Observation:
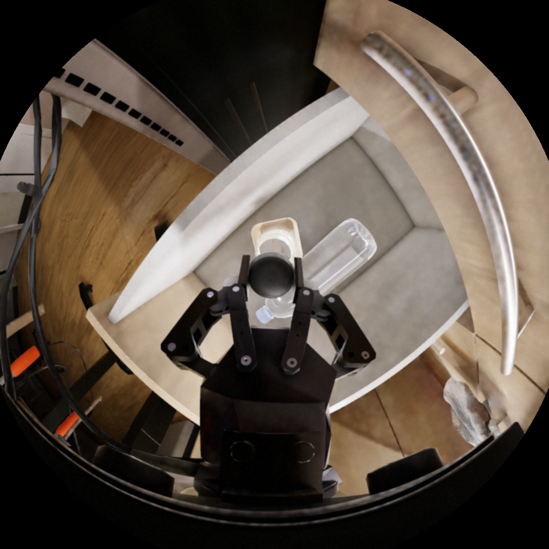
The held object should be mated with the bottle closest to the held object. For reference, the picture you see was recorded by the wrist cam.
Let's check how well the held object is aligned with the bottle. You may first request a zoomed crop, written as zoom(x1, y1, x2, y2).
zoom(220, 210, 320, 310)
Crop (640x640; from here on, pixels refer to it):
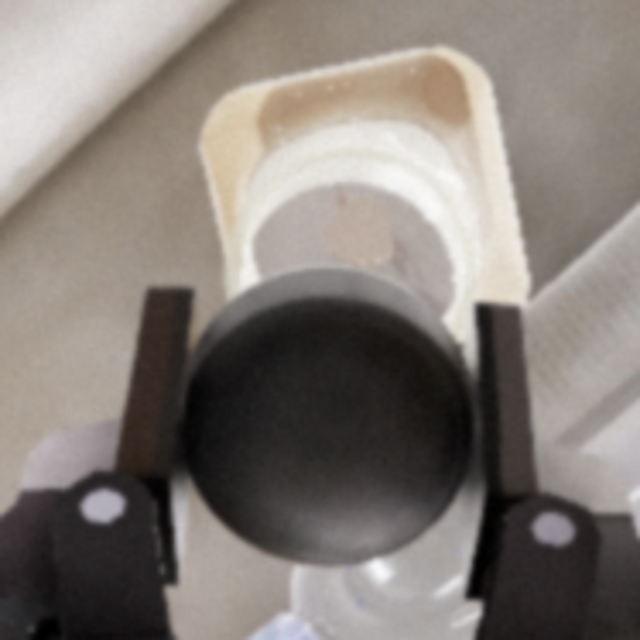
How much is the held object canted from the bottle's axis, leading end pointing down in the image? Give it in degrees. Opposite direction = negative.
-6
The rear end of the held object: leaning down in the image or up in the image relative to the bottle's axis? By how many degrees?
6° down
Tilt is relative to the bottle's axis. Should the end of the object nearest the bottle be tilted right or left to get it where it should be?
right
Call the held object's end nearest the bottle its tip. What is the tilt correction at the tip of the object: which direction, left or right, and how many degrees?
Right, 3°
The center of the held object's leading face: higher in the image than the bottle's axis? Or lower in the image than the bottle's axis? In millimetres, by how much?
14.8 mm lower
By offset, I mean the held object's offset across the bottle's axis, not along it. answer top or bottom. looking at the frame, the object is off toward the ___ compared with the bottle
bottom
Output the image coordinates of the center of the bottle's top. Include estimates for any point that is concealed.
(348, 291)
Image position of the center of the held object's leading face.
(327, 398)
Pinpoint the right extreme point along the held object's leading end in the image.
(468, 397)
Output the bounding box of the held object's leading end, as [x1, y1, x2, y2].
[188, 263, 468, 525]
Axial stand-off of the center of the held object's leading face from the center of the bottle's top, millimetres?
Can't tell exactly when looking along the axis: probably 0 to 9 mm. A side view would help.
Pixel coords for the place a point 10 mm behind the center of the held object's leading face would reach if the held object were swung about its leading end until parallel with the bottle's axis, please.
(323, 418)
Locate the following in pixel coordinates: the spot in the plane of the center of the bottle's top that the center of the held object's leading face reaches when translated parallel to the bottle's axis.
(328, 394)
